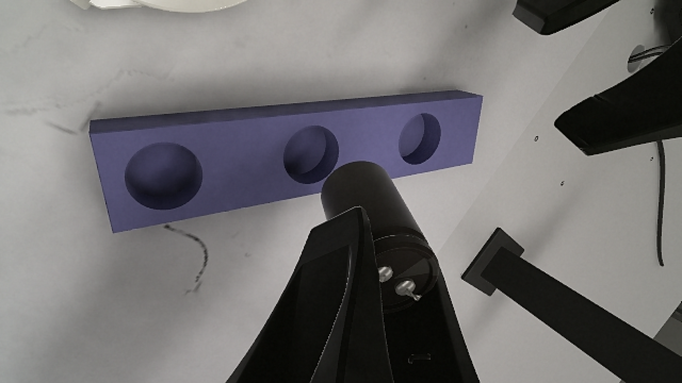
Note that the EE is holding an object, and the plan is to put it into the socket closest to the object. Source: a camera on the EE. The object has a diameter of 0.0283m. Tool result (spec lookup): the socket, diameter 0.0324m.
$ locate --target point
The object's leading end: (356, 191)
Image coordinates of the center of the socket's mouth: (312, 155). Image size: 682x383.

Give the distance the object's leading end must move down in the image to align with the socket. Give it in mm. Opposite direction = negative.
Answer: 6
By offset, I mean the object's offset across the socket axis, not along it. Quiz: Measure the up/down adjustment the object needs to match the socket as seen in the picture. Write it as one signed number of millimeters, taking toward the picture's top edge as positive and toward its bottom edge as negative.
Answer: -6 mm
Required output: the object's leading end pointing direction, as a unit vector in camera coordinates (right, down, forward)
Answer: [-0.20, -0.54, 0.82]
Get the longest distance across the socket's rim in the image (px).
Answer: 61
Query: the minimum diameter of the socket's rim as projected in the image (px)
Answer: 53
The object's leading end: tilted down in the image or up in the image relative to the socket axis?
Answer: Up
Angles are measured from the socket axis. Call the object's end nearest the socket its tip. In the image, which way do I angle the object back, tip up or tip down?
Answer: Tip down
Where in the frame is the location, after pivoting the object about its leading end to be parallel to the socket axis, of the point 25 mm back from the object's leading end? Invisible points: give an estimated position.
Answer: (393, 217)
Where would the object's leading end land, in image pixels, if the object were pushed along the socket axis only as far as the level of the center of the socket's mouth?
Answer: (295, 147)
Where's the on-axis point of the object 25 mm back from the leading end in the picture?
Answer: (372, 230)
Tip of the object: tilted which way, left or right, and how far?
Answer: 17° to the right
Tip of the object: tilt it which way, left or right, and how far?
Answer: 17° to the left
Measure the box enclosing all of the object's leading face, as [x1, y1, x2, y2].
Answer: [320, 159, 390, 220]
